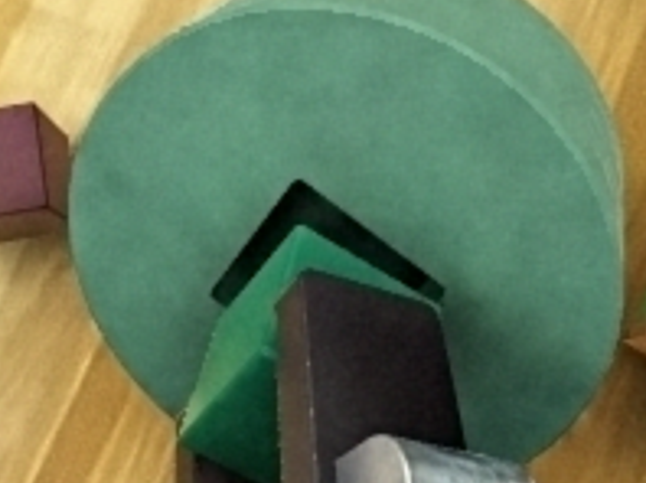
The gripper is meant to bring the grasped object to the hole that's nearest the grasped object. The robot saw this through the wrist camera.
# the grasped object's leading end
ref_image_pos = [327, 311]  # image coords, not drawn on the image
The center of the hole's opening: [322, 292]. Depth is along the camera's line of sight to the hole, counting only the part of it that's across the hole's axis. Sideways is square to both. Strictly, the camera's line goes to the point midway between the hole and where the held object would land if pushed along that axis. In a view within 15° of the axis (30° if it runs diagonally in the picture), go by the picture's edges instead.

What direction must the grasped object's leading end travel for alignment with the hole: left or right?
Left

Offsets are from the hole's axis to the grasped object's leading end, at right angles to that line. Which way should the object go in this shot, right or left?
It should go left.

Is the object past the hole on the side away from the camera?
No

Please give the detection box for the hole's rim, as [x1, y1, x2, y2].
[207, 175, 448, 394]

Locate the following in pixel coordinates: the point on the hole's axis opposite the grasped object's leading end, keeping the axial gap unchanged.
[308, 317]

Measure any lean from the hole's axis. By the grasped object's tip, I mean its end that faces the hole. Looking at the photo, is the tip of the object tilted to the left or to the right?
To the left.

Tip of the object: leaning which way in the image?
Left

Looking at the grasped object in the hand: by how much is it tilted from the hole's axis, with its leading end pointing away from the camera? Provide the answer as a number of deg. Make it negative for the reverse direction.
-7.0

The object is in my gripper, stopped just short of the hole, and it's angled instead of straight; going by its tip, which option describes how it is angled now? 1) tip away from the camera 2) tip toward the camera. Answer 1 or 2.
2

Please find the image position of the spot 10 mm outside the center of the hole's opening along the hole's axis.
[304, 326]

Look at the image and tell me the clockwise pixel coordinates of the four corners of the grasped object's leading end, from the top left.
[300, 218], [444, 305], [349, 389], [217, 317]

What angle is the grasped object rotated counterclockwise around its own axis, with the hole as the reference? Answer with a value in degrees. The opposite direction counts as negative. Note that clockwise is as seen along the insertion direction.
-0.5

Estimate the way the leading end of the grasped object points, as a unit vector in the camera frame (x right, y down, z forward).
[0.17, -0.68, 0.71]

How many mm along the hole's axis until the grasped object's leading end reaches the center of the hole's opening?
7.4 mm

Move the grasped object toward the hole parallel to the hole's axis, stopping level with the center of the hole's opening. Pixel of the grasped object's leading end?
[339, 286]

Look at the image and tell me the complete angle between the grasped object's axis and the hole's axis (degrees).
12.4 degrees
